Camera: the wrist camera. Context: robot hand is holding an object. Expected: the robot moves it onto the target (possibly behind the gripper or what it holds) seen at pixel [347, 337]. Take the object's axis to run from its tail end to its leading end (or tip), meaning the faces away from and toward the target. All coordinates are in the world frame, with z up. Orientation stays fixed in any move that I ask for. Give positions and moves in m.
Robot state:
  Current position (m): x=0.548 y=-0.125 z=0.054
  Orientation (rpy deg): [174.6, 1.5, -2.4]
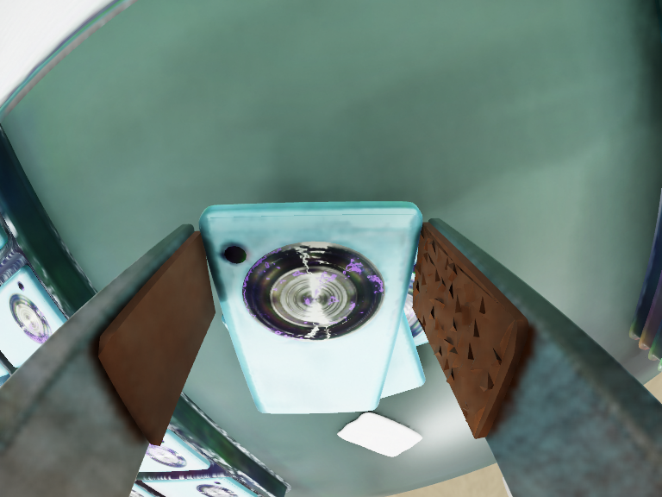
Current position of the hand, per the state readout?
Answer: x=0.548 y=-0.125 z=0.054
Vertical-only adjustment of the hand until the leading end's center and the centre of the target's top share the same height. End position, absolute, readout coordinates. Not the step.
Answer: x=0.548 y=-0.125 z=0.027
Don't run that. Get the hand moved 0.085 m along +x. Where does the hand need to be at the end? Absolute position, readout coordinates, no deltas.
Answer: x=0.633 y=-0.125 z=0.054
